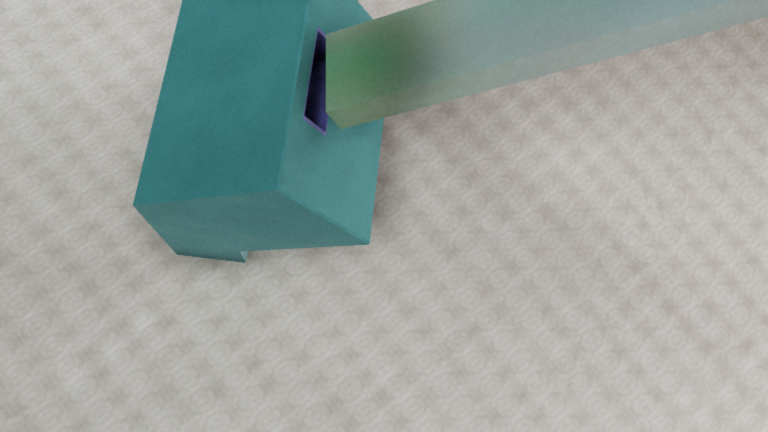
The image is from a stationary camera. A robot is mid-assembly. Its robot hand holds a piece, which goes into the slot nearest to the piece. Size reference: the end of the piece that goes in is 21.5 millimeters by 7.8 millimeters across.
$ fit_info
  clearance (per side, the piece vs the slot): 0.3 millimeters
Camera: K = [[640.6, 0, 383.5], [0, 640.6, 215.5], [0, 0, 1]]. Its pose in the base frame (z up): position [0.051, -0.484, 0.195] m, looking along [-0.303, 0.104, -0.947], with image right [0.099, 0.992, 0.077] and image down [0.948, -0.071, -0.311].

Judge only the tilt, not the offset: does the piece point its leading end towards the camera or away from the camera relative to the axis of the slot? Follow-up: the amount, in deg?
Towards, 11°
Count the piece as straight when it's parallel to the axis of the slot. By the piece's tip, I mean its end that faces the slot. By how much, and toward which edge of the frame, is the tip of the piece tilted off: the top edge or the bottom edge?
4° toward the bottom edge
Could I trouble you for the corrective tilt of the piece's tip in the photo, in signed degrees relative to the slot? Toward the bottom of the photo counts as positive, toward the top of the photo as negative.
-4°
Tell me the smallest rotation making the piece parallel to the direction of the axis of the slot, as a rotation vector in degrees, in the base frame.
[7, 4, -8]
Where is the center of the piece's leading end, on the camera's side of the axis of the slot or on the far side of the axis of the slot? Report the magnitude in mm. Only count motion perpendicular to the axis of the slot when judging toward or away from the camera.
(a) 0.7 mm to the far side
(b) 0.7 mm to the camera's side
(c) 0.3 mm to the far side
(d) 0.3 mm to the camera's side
a
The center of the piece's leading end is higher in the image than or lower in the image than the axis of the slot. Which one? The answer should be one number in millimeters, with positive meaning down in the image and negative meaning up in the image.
0.5
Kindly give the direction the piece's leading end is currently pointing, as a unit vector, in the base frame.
[-0.01, -0.90, -0.44]
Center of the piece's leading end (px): (332, 81)
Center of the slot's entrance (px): (321, 81)
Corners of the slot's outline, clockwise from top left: (317, 30), (337, 50), (325, 132), (304, 115)
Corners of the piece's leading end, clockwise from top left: (324, 34), (339, 53), (341, 129), (325, 112)
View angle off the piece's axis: 70°
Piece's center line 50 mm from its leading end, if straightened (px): (548, 38)
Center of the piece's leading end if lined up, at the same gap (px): (330, 79)
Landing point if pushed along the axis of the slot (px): (323, 83)
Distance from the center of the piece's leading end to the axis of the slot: 0.9 mm
